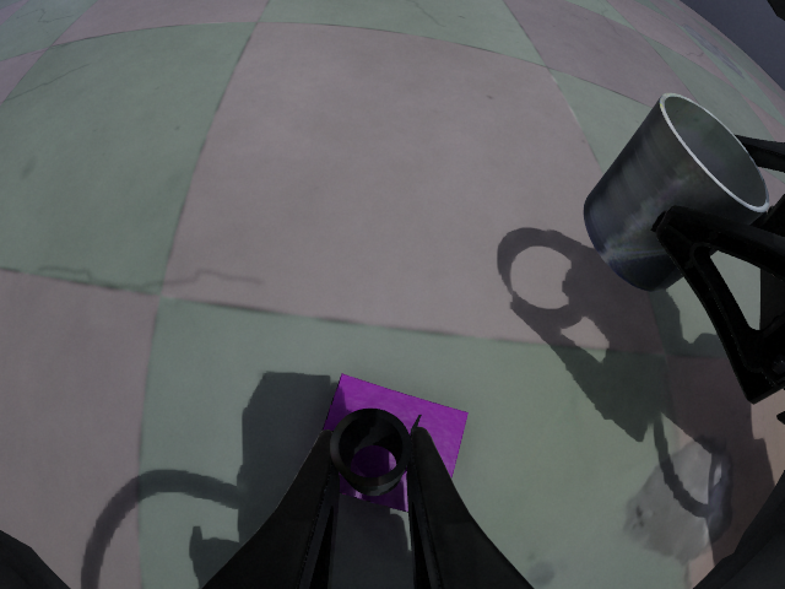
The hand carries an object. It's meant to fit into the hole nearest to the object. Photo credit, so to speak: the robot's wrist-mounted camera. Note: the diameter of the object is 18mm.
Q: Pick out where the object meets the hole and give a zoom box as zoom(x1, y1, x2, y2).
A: zoom(270, 380, 460, 570)
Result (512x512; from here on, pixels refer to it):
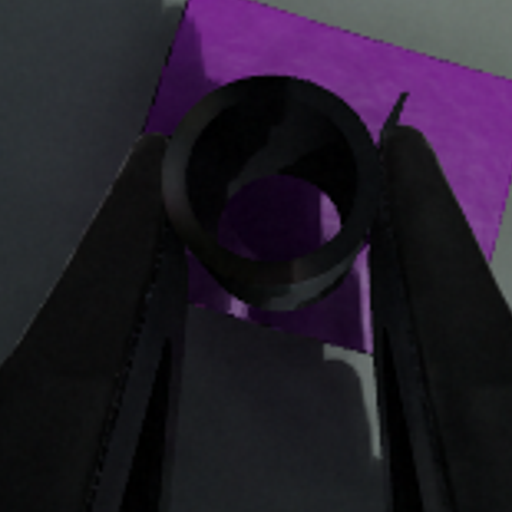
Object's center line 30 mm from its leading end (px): [273, 189]

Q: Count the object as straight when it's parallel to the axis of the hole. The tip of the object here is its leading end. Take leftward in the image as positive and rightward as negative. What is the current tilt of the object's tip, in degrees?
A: -6°

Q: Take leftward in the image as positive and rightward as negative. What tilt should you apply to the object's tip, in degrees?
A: 6°
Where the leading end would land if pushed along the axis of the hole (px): [267, 235]
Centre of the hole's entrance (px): [307, 190]
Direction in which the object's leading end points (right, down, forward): [-0.03, 0.54, 0.84]

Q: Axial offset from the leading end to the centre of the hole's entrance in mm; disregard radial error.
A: Can't tell exactly from nearly end-on: about 10 to 25 mm. A side view would help.
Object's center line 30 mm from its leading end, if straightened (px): [311, 232]

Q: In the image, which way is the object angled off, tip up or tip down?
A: Tip down
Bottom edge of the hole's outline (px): [306, 272]

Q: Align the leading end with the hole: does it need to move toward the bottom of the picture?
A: No

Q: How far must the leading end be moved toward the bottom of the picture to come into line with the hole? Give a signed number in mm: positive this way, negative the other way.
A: -6.1
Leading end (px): [279, 234]
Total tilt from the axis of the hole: 10°
